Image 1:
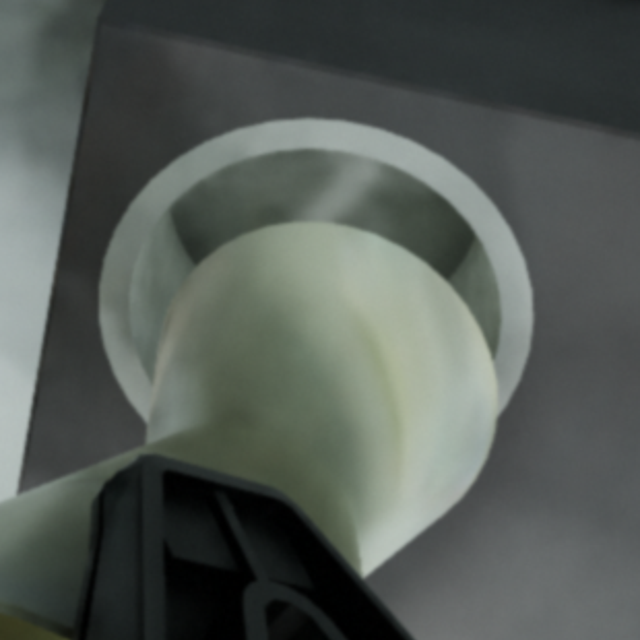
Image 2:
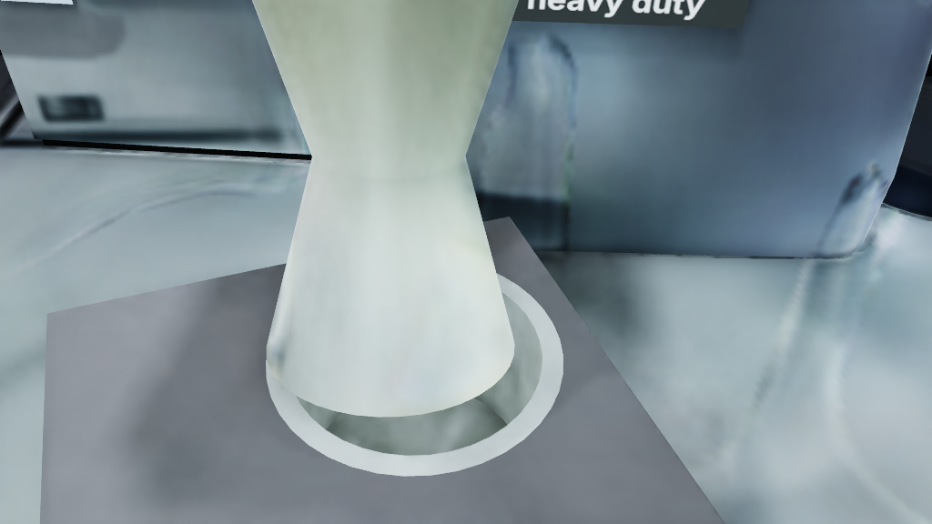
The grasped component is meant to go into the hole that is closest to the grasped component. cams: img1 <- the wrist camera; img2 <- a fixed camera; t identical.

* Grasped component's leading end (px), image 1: [322, 387]
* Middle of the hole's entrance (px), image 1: [313, 318]
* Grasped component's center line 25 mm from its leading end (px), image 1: [269, 480]
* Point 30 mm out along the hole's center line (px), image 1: [301, 454]
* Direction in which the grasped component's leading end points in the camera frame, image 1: [0.28, -0.26, 0.93]
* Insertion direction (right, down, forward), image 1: [0.08, -0.39, 0.92]
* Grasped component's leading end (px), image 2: [392, 340]
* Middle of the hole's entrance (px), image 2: [416, 350]
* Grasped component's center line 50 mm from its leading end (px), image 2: [388, 58]
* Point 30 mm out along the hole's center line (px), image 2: [414, 224]
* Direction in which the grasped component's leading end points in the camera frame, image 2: [-0.03, 0.89, 0.45]
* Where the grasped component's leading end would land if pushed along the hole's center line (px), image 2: [393, 367]
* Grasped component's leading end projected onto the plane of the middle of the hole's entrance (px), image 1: [324, 357]
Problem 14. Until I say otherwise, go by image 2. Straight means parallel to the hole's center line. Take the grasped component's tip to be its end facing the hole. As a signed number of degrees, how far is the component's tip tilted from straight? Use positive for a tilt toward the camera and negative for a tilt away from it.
+14°
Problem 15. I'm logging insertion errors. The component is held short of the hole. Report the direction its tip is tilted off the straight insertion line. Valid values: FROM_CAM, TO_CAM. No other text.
TO_CAM
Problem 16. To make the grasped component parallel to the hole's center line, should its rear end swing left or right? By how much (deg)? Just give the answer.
Left, 1°
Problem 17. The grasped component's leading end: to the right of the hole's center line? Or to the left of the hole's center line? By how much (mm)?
Left, 4.4 mm
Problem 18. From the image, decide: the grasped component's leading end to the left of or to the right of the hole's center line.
Left
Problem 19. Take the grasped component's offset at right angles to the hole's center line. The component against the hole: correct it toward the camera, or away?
away
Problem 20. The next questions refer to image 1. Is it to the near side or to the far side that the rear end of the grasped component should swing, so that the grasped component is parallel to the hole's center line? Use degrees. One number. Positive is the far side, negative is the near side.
7
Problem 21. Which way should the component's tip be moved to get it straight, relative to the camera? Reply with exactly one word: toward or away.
toward
